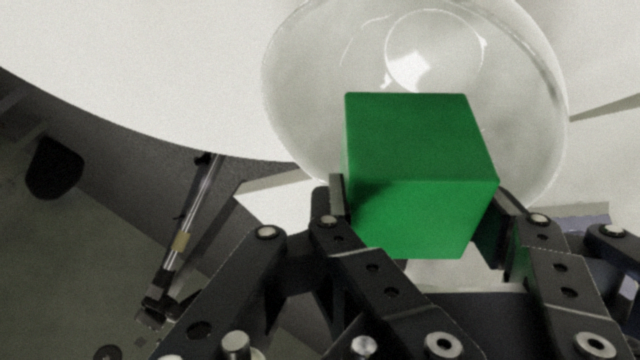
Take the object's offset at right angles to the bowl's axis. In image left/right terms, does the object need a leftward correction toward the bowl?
Yes
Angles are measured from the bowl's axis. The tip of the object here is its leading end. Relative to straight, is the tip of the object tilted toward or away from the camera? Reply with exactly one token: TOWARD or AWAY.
AWAY
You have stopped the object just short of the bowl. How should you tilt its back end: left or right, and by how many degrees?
Left, 23°
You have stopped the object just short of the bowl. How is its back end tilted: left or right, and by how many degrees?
Right, 23°
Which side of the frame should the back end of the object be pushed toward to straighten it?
Left
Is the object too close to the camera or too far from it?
Too close
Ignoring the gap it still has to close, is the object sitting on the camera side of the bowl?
Yes
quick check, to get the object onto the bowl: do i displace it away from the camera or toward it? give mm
away from the camera, 16.2 mm
